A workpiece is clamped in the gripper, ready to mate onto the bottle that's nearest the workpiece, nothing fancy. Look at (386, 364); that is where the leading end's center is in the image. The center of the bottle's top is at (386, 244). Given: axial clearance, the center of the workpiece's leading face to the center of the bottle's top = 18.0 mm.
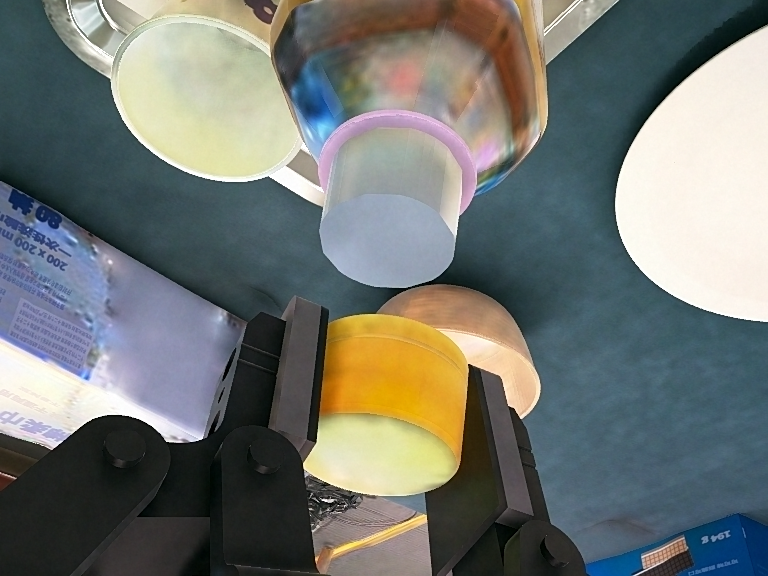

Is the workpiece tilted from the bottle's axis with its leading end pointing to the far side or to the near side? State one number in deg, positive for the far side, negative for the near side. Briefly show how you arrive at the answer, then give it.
Leading end at (386, 364)
20 mm back along its center line: (372, 455)
If it were straight, that would be at (375, 455)
The difference has a component of 0.0 px to the far side
At about 2.61 px/mm, that's 0.0 / 2.61 = 0.0 mm
Its back end leans asin(0.0 / 20) = 0° that way
Answer: 0
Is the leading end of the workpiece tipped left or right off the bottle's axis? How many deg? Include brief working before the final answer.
Leading end at (386, 364)
20 mm back along its center line: (372, 455)
If it were straight, that would be at (375, 455)
The difference has a component of 2.3 px left
At about 5.57 px/mm, that's 2.3 / 5.57 = 0.4 mm
Its back end leans asin(0.4 / 20) = 1° that way, so its leading end points right
Answer: Right, 1 deg
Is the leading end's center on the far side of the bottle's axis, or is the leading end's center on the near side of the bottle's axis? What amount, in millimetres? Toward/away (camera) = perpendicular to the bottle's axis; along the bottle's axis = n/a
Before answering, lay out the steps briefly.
Leading end at (386, 364), bottle at (386, 244)
Gap along the axis ≈ 18.0 mm
Pushed straight on, it lands at (395, 294)
Its miss has a component of 48.4 px to the far side
Scale that way ≈ 3.23 px/mm
Offset = 48.4 / 3.23 = 15.0 mm
Answer: Far side, 15.0 mm
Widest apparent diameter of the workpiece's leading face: 163 px
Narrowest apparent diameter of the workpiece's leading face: 92 px
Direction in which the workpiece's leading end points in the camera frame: [0.13, -0.76, 0.64]
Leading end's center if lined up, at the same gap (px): (376, 315)
